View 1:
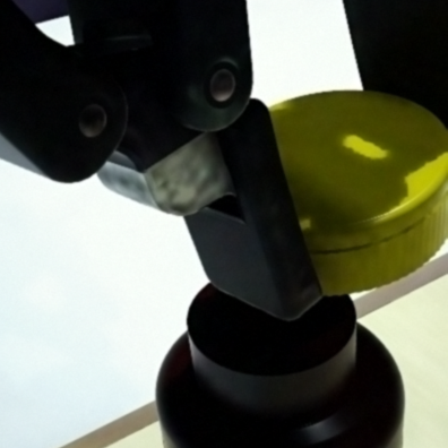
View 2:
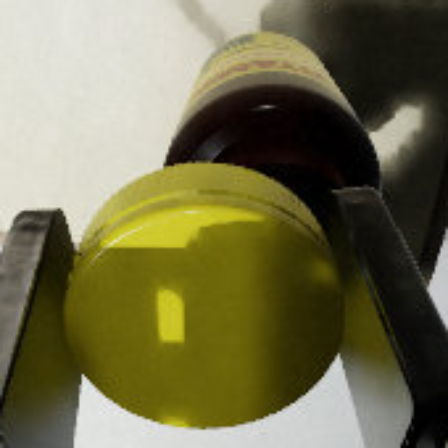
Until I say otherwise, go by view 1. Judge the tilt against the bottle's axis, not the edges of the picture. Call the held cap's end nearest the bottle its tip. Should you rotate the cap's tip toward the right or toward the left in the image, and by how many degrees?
Toward the left, 3°
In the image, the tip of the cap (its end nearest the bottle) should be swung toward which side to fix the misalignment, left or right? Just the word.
left
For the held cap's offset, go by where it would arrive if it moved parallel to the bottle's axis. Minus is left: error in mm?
12 mm
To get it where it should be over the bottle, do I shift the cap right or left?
left
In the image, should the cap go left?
Yes
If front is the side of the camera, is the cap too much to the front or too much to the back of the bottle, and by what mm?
Too much to the back, 6 mm.
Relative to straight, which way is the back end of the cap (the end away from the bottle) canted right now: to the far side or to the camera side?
Camera side
